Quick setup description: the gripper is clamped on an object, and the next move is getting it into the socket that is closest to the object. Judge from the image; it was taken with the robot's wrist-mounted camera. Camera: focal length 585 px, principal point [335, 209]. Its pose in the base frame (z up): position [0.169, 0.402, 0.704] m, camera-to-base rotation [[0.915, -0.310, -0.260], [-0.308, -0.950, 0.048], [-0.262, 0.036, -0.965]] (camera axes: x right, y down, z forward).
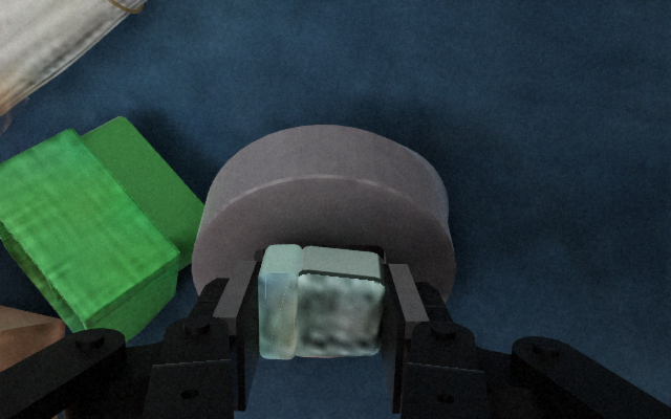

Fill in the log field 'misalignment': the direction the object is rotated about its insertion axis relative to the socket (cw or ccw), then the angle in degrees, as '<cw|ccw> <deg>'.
cw 8
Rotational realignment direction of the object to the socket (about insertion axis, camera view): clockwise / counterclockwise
counterclockwise
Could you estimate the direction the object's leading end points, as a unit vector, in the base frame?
[-0.16, 0.35, -0.92]
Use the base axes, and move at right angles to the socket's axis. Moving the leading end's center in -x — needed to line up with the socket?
yes
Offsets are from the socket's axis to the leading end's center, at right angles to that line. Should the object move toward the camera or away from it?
away
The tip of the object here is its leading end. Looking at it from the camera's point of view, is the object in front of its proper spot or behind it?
front
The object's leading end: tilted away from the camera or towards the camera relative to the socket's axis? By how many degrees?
away, 21°
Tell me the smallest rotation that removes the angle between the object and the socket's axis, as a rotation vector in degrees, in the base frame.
[19, -7, -6]
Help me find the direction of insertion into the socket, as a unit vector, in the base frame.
[0.00, 0.65, -0.76]
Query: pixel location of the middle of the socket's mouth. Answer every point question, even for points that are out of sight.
[323, 280]
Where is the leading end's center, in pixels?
[322, 284]
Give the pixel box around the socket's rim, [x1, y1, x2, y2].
[253, 245, 386, 316]
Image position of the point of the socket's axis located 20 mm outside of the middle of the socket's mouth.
[322, 334]
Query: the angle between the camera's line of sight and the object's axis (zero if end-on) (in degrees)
26°
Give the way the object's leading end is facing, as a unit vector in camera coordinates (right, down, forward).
[-0.01, -0.32, 0.95]
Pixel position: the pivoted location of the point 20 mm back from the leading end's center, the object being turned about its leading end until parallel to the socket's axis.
[321, 342]
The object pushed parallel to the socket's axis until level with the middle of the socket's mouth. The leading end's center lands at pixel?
[323, 267]
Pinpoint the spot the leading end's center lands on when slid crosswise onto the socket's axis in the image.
[323, 298]
